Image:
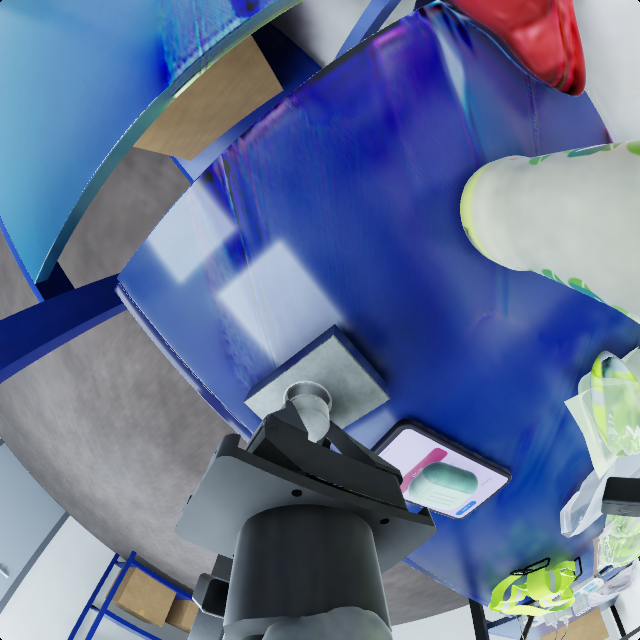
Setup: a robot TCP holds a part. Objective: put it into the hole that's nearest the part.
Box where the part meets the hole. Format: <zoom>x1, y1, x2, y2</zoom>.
<zoom>280, 370, 380, 470</zoom>
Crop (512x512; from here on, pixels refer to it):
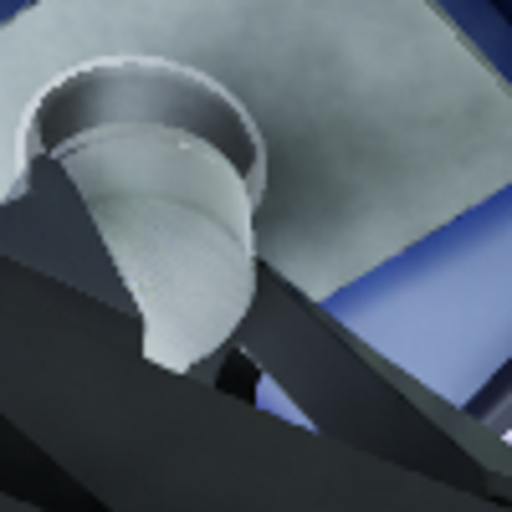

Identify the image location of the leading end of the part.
(135, 217)

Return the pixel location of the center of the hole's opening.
(139, 163)

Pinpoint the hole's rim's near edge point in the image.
(160, 66)

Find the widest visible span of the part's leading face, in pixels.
228 px

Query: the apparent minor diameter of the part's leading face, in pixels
183 px

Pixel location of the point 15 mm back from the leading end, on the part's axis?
(134, 284)

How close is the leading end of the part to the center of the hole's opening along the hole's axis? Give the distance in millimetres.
3 mm

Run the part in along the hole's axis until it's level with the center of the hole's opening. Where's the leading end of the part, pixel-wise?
(138, 204)

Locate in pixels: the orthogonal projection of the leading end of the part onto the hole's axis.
(136, 176)

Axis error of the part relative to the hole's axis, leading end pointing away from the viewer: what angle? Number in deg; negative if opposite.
2.1

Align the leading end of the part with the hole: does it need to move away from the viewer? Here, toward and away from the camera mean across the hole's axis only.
no

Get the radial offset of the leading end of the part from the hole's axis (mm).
7 mm
